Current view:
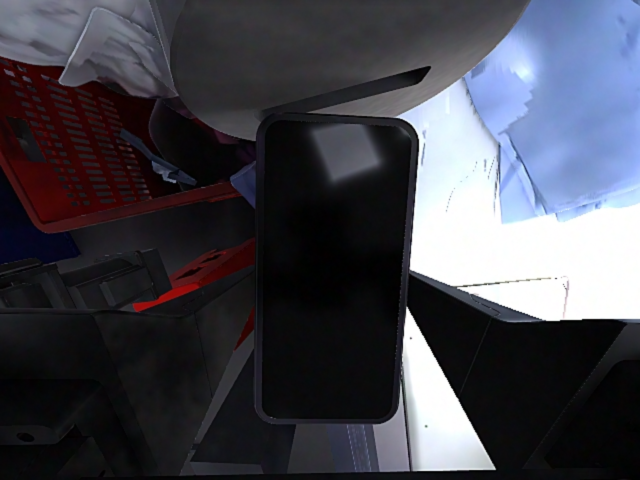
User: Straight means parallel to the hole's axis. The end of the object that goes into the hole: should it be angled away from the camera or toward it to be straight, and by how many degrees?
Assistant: Toward the camera, 10.2°
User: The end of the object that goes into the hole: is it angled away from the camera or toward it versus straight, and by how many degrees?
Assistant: Away from the camera, 10.2°
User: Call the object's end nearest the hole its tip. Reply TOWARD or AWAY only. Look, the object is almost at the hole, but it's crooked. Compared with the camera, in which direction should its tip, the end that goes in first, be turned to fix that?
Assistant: TOWARD
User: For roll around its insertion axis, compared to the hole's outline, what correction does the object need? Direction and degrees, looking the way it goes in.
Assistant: Counterclockwise 8.1°
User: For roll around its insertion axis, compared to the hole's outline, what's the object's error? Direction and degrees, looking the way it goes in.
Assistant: Clockwise 8.1°
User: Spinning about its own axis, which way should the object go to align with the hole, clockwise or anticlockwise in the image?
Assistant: It should go anticlockwise.
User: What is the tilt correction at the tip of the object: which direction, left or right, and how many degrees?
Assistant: Left, 11.0°
